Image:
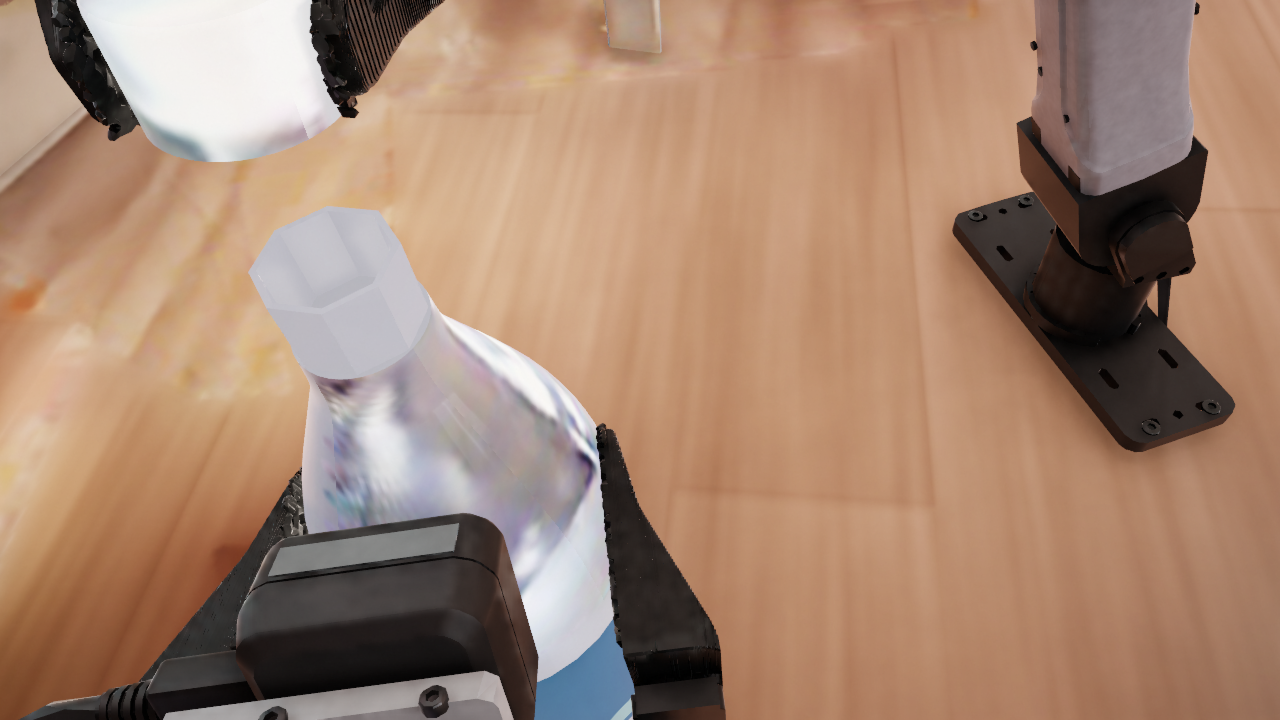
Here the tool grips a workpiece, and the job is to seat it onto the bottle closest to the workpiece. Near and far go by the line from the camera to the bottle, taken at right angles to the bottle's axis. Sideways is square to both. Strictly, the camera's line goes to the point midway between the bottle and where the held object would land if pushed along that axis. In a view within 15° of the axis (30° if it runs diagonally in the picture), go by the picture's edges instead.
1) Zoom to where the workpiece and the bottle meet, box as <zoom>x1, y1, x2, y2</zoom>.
<zoom>60, 0, 500, 440</zoom>
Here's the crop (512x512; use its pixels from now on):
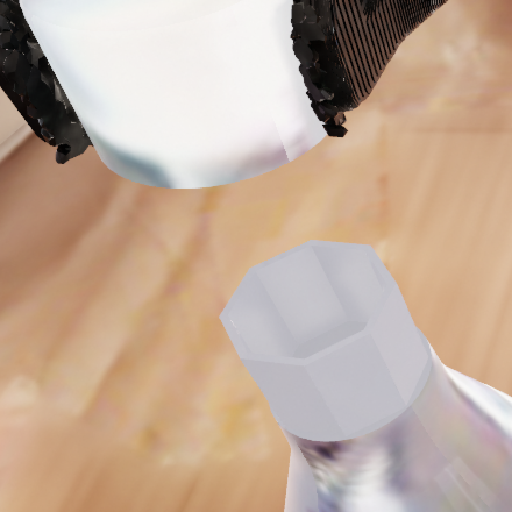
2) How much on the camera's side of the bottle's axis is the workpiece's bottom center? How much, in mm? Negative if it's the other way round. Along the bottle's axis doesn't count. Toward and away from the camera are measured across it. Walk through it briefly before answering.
Bottom at (223, 119), bottle at (309, 299)
Gap along the axis ≈ 34.0 mm
Pushed straight on, it lands at (310, 286)
Its miss has a component of 12.1 px away from the camera
Scale that way ≈ 3.94 px/mm
Offset = 12.1 / 3.94 = 3.1 mm
Final answer: -3.1
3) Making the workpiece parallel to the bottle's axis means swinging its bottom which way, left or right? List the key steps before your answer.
Bottom at (223, 119)
10 mm back along its center line: (197, 56)
If it were straight, that would be at (192, 58)
The difference has a component of 6.0 px right
At about 7.62 px/mm, that's 6.0 / 7.62 = 0.8 mm
Its rear end leans asin(0.8 / 10) = 5° that way, so its bottom points left
Final answer: right
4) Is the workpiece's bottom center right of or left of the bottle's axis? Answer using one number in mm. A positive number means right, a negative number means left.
1.1
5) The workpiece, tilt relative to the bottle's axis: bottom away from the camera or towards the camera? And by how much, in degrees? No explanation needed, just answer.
0°
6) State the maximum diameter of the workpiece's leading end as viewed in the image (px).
252 px
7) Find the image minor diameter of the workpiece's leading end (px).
132 px
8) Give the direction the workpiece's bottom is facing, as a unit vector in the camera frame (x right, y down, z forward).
[0.02, 0.64, 0.77]
